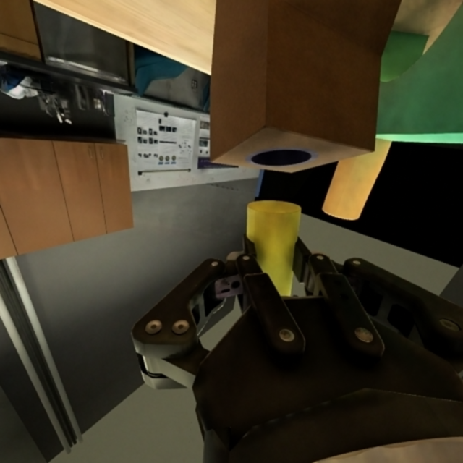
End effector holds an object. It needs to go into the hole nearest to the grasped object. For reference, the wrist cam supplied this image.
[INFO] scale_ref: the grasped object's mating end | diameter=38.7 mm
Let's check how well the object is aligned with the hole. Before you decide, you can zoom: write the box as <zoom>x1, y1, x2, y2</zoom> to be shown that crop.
<zoom>160, 100, 360, 300</zoom>
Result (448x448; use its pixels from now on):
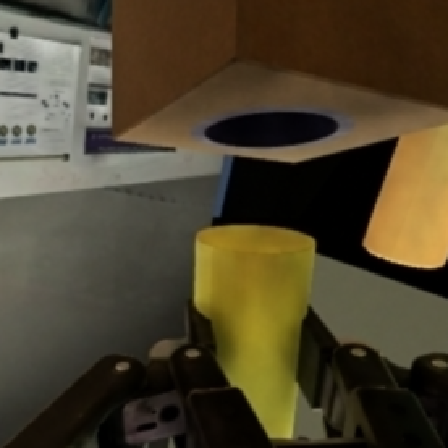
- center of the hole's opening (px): (269, 132)
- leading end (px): (254, 237)
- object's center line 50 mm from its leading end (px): (243, 373)
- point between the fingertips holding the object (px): (243, 321)
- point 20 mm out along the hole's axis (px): (267, 196)
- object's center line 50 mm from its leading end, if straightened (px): (249, 388)
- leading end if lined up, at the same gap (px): (266, 237)
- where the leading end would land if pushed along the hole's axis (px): (257, 132)

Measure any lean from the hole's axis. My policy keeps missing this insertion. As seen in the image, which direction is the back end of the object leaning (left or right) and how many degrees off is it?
Left, 3 degrees

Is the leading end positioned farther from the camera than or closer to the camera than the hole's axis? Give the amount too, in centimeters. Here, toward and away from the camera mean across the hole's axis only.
0.0 cm

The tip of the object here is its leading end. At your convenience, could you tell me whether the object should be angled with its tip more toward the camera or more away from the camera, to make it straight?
Away

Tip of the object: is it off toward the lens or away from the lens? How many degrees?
Toward the lens, 15°

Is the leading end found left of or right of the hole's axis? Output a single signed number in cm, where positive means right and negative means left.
-0.4

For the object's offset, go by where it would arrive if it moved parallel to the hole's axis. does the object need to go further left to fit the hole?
no
